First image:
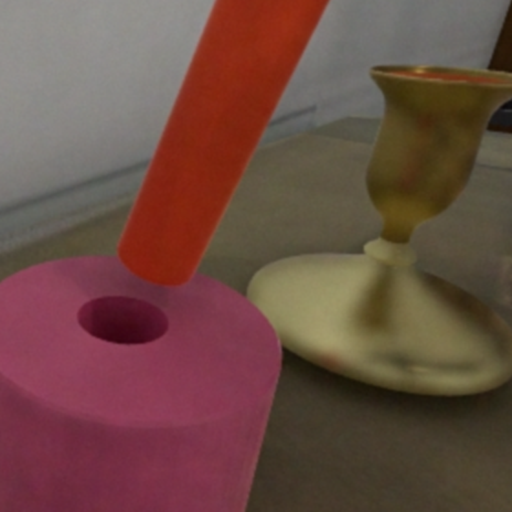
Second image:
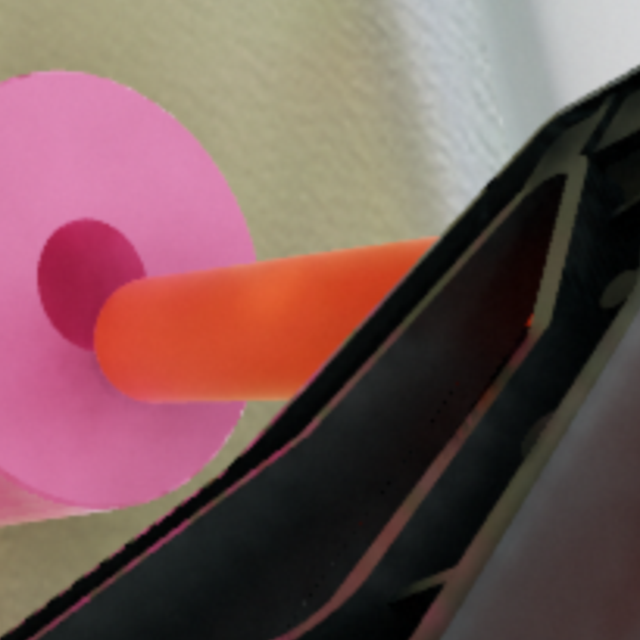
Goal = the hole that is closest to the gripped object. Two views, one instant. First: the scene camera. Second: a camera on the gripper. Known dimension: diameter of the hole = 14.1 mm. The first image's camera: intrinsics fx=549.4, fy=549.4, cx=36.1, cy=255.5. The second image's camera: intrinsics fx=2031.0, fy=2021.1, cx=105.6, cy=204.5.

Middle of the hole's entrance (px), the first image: [122, 318]
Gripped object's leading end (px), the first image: [152, 264]
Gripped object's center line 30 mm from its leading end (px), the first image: [235, 78]
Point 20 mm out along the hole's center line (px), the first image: [134, 196]
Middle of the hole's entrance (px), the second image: [93, 284]
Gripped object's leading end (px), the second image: [148, 340]
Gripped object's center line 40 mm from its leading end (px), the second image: [341, 324]
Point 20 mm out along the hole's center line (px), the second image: [214, 248]
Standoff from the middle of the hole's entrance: 0.0069 m
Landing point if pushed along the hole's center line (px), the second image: [108, 350]
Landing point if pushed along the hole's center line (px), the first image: [148, 302]
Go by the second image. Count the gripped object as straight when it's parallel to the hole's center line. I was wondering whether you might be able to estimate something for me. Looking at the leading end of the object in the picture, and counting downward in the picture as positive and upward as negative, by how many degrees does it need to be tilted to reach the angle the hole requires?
+3°
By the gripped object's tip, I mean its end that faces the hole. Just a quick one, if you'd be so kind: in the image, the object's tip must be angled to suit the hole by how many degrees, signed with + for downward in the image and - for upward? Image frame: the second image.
+3°
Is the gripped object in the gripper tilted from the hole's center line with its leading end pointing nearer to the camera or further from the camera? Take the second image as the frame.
Further
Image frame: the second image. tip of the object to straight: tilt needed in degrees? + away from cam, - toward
-15°
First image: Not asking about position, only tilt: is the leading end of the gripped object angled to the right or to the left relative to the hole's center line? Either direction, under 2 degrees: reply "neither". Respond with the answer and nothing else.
Left
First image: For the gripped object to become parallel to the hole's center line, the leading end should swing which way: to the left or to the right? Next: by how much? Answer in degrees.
Right, 15 degrees
